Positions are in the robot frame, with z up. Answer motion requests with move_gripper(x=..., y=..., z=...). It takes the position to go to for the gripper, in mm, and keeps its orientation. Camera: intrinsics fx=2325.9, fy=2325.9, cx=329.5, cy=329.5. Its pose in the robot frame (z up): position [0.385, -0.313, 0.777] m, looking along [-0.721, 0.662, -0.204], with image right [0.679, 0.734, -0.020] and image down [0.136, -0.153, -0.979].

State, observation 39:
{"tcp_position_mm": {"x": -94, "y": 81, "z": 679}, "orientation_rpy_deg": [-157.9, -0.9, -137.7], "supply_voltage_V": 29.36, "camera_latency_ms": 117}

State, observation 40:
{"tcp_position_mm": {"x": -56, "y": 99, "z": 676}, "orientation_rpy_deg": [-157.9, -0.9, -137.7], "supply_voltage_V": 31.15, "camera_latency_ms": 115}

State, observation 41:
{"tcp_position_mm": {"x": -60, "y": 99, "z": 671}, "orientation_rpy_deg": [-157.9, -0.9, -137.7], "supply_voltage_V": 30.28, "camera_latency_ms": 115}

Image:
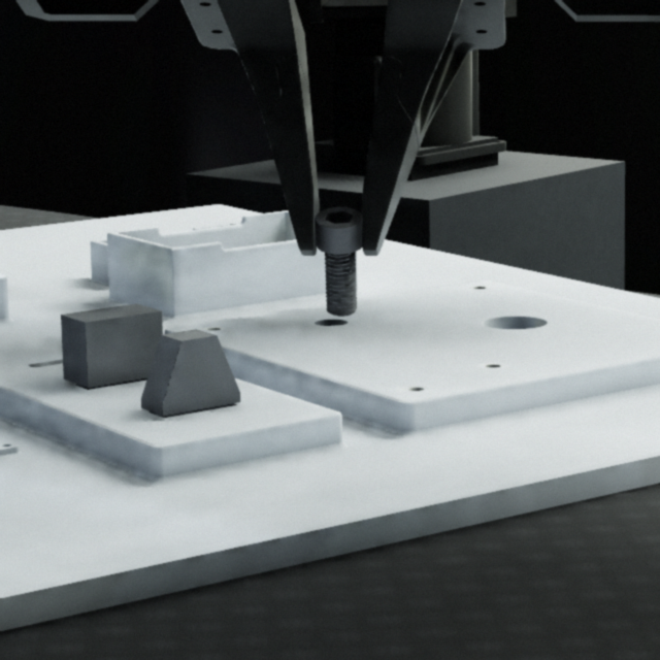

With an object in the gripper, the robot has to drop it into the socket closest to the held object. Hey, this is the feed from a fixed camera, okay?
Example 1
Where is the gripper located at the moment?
{"x": -60, "y": 99, "z": 671}
